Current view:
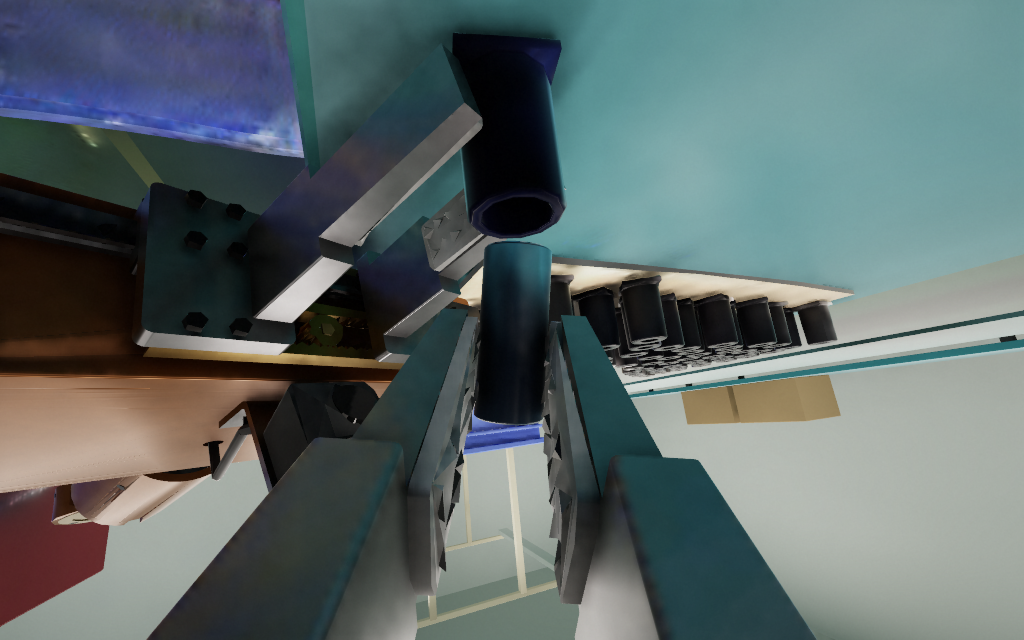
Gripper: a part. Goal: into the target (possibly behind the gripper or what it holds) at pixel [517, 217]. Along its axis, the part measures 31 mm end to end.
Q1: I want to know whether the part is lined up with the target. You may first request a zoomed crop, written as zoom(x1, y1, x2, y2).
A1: zoom(330, 100, 700, 470)
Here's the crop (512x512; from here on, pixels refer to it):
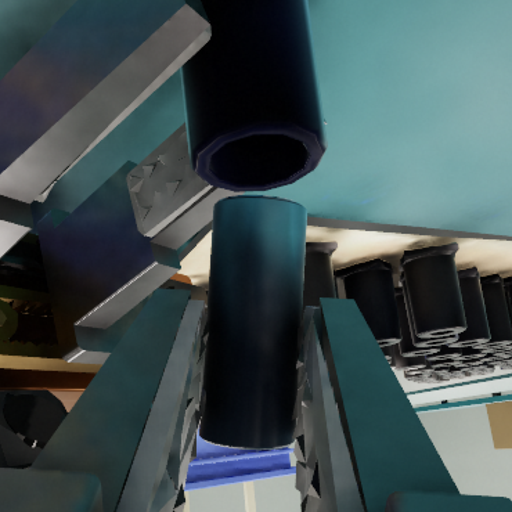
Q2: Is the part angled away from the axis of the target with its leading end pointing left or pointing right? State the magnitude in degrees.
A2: Right, 10°
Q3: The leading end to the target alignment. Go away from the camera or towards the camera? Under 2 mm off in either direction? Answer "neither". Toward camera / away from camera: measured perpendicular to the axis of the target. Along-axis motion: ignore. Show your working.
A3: Leading end at [260, 206], target at [259, 162]
Gap along the axis ≈ 7.0 mm
Pushed straight in, it lands at [255, 159]
Its miss has a component of 3.9 px towards the camera
Scale that way ≈ 3.61 px/mm
Offset = 3.9 / 3.61 = 1.1 mm
Final answer: neither
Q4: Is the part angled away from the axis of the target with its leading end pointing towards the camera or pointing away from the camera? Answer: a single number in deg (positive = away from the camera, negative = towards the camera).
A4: -10
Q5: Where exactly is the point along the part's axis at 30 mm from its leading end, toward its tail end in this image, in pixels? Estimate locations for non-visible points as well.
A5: [247, 432]
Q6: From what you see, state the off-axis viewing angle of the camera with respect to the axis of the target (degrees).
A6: 61°
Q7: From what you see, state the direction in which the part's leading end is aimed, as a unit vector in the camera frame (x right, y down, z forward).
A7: [0.06, -1.00, 0.06]
